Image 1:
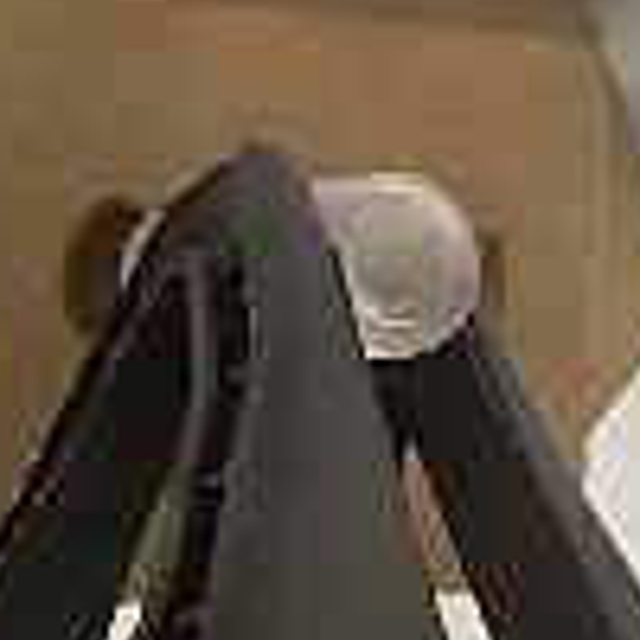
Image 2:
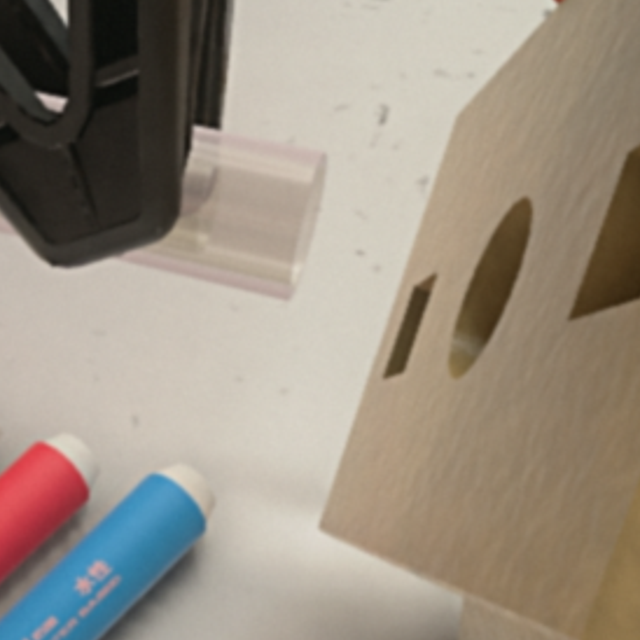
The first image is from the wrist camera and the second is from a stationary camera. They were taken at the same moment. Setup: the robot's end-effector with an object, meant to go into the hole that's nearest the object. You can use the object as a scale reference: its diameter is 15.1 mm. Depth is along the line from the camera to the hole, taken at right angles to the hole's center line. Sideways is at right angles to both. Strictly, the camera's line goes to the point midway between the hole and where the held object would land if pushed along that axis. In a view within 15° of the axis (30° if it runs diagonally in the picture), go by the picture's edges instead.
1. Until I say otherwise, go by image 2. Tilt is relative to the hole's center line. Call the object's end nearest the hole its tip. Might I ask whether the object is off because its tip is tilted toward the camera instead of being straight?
Yes
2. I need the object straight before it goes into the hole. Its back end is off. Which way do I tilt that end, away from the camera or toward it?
Toward the camera.
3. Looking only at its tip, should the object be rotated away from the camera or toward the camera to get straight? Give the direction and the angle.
Away from the camera, 9.8°
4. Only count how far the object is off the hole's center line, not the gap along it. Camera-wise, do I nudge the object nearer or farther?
farther
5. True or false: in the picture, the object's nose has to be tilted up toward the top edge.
False
